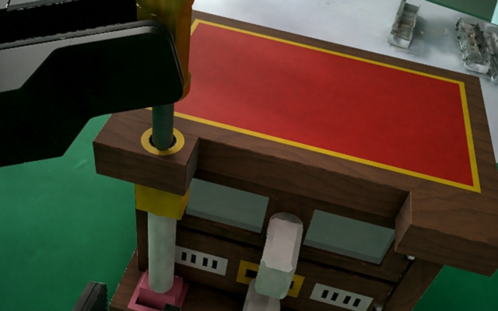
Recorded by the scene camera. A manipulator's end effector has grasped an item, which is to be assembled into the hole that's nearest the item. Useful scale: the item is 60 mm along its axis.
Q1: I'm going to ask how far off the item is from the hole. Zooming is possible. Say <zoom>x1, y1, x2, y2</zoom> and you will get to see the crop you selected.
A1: <zoom>110, 80, 220, 190</zoom>
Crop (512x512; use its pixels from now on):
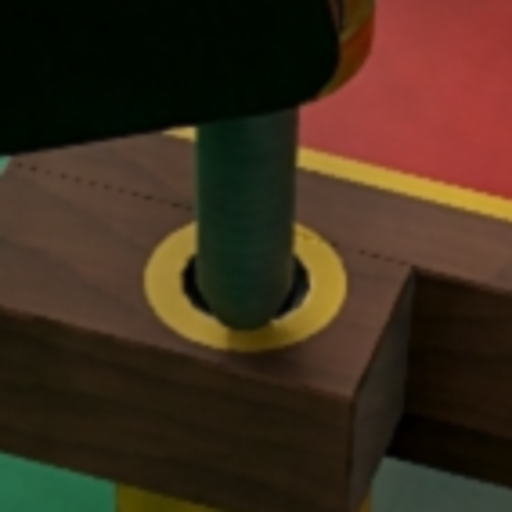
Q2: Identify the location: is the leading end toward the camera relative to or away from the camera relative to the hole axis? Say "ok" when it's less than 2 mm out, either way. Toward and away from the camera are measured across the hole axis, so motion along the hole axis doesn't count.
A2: toward
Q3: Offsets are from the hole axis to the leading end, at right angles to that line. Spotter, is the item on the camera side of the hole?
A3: Yes
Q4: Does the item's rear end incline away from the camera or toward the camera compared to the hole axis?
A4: toward
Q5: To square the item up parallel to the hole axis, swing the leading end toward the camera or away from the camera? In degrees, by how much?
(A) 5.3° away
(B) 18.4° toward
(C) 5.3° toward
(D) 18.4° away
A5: C
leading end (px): (244, 309)
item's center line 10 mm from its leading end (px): (246, 201)
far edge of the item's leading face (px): (245, 280)
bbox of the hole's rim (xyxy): [189, 243, 301, 318]
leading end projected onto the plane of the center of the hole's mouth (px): (244, 320)
